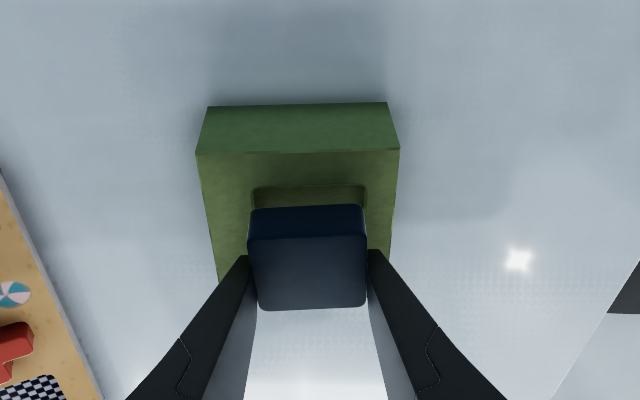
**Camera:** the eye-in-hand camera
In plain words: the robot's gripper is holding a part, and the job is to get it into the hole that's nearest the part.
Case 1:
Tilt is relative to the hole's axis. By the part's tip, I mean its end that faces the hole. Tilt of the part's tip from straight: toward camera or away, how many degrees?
Toward, 4°
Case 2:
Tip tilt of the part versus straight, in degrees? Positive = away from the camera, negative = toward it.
-4°
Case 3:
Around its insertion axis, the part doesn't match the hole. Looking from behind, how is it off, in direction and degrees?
Counter-clockwise by 2°
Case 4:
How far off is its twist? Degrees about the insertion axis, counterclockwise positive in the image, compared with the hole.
+2
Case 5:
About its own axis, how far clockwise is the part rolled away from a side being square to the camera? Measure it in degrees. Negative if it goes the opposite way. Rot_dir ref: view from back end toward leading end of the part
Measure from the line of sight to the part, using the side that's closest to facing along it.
-3
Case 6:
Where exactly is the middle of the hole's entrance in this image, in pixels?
[310, 230]
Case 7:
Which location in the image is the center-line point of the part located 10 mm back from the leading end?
[309, 270]
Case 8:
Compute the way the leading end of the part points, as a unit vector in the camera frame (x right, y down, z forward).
[-0.02, -0.66, 0.75]
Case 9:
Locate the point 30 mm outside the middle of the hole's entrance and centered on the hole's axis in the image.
[312, 306]
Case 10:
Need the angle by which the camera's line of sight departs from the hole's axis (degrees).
41°
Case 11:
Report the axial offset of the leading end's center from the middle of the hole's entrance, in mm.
6.1 mm
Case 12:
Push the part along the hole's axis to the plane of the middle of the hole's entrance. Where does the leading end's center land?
[308, 231]
